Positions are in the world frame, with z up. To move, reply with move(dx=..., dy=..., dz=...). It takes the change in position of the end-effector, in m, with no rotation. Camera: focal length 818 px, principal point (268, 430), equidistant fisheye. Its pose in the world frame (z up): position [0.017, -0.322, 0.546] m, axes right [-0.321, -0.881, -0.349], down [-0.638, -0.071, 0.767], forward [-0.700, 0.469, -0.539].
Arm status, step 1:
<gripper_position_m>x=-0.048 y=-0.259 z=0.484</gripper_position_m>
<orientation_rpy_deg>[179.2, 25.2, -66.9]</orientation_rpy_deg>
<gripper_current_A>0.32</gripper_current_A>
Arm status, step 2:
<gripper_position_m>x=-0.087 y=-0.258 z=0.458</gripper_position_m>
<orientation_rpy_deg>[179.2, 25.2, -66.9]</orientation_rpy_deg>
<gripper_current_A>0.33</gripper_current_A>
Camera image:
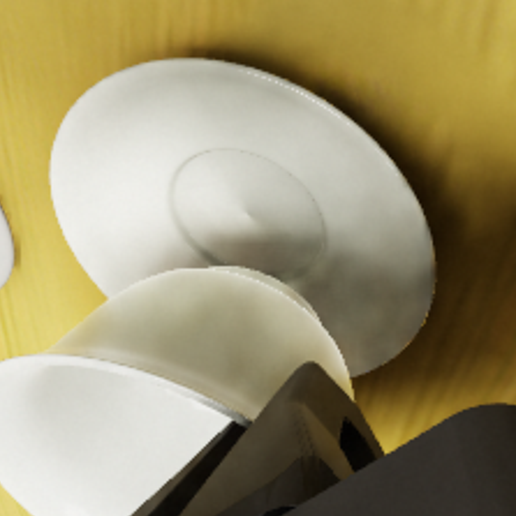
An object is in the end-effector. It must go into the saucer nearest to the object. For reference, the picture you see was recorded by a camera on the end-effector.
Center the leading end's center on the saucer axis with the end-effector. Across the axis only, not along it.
move(dx=0.019, dy=0.001, dz=0.000)
